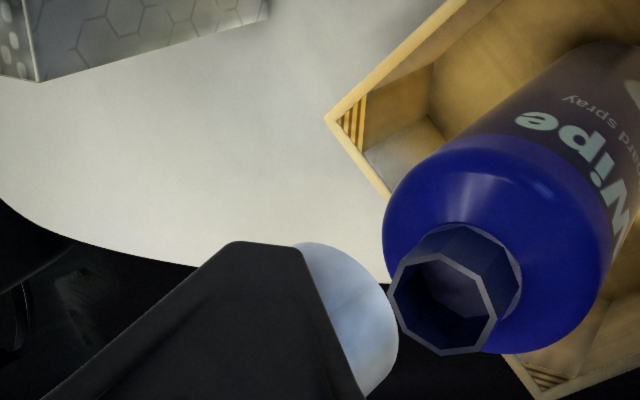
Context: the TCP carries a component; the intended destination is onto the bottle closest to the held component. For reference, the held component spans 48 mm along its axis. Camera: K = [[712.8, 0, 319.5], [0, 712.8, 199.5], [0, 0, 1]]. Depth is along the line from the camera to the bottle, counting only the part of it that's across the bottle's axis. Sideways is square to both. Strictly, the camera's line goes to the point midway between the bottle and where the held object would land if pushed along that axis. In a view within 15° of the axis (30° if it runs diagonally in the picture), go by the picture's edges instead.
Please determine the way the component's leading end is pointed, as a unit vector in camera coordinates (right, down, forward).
[0.57, -0.31, 0.76]

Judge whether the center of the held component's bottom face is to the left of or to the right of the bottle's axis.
left

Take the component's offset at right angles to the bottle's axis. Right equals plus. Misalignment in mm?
-13.6 mm

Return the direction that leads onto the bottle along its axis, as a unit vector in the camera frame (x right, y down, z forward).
[0.53, -0.35, 0.77]

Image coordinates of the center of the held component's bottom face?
[328, 316]

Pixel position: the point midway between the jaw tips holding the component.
[227, 307]

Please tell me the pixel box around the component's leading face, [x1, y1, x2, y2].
[265, 241, 399, 389]

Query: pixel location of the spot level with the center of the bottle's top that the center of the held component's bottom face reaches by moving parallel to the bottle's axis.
[389, 260]

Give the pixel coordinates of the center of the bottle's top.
[439, 305]

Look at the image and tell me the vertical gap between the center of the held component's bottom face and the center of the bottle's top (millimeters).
24.1 mm

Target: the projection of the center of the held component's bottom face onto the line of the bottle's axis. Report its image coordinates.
[385, 369]
